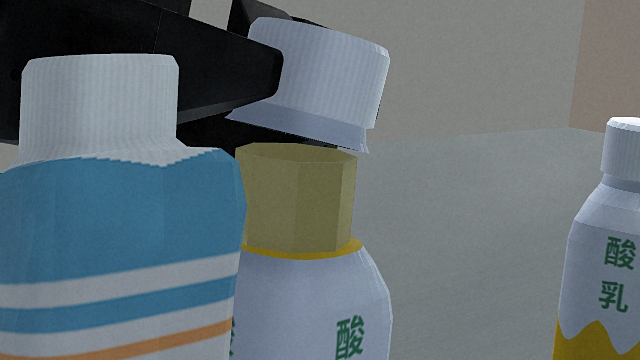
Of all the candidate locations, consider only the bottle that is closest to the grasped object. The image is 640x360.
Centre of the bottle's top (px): (296, 152)
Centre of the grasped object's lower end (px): (297, 135)
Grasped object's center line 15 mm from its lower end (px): (311, 78)
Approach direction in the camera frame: [-0.09, 0.98, 0.19]
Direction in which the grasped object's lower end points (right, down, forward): [-0.24, 0.97, 0.03]
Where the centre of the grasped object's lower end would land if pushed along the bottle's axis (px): (296, 152)

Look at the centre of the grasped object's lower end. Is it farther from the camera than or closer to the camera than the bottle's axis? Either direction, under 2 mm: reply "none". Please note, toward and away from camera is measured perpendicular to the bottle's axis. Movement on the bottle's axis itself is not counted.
none

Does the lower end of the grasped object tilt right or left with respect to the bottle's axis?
Left

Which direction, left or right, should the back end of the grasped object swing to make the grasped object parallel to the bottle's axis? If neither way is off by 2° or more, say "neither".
Left

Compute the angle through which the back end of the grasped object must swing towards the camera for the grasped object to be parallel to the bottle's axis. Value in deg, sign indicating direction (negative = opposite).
8.8

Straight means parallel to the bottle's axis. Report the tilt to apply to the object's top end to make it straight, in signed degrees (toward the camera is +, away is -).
+8.8°
